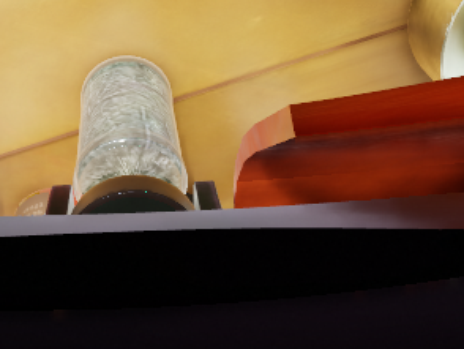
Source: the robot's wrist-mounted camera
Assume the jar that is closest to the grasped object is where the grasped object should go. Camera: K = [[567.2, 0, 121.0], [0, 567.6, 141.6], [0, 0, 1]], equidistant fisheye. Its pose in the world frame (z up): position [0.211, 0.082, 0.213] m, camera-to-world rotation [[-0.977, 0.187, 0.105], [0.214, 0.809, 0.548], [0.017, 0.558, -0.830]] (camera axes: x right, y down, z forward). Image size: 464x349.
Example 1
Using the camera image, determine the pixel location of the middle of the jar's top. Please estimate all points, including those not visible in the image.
(130, 188)
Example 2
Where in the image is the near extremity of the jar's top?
(128, 140)
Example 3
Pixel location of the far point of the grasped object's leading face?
(136, 290)
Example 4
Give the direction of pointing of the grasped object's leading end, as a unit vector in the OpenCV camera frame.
[0.01, -0.34, 0.94]
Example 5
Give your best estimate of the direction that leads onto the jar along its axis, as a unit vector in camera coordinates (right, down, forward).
[-0.02, -0.56, 0.83]
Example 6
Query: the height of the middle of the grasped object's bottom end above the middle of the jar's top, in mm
31 mm
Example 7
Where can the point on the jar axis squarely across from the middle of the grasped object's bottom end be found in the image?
(133, 245)
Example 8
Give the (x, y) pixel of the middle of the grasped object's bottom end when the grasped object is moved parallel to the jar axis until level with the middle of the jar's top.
(131, 178)
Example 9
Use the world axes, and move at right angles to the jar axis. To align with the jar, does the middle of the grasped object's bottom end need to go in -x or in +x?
+x
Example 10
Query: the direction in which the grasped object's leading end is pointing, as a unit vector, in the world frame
[0.02, 0.24, -0.97]
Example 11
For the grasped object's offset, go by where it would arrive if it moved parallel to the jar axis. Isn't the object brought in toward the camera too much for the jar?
Yes
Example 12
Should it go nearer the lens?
No
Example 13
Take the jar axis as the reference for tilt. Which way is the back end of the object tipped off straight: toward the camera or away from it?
The back end is tipped toward the camera.
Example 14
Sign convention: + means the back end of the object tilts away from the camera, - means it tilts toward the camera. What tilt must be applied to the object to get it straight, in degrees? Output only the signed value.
+14.2
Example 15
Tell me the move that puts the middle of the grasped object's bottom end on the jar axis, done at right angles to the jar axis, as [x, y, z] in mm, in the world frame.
[1.3, 4.6, 0.0]
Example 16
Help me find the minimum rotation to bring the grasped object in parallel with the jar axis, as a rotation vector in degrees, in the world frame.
[-14, 1, 0]
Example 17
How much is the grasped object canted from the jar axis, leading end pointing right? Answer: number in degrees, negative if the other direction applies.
1.1
